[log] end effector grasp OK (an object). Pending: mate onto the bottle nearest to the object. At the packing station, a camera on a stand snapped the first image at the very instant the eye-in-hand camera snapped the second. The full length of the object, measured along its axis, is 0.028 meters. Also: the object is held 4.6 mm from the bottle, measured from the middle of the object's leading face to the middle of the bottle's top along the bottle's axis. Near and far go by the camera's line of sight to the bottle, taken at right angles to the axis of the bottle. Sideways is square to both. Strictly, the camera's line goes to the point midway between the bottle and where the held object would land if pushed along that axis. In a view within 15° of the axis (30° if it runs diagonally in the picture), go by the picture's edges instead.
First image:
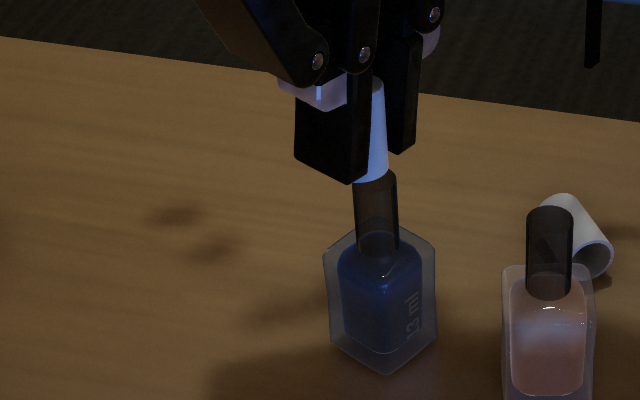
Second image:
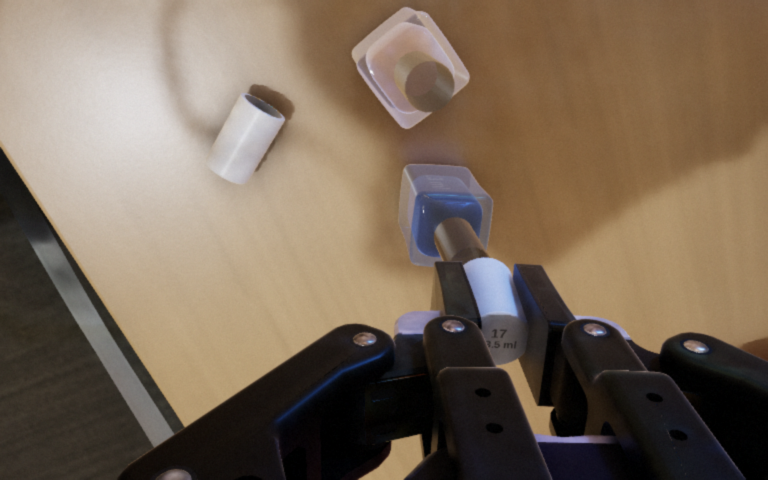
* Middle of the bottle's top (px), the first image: (373, 179)
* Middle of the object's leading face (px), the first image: (359, 168)
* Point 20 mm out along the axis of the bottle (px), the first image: (370, 124)
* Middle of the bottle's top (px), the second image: (470, 267)
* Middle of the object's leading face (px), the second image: (482, 283)
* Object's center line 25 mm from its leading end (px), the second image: (496, 334)
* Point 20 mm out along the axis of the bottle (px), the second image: (487, 300)
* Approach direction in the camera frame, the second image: [-0.09, -0.38, 0.92]
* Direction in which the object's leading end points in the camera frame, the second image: [0.00, -0.45, 0.89]
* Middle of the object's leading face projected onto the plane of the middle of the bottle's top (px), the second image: (478, 276)
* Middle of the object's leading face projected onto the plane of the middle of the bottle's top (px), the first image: (360, 180)

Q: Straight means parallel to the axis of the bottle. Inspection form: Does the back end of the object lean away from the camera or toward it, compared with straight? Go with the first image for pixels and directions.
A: The back end leans 7° away from the camera.

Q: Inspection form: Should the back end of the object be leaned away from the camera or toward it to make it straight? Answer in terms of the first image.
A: The back end should be leaned 7° toward the camera.

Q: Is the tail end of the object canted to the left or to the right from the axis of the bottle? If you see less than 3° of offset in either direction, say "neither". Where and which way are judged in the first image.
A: neither

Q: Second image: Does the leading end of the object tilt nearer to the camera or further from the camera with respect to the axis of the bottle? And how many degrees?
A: Nearer, 1°
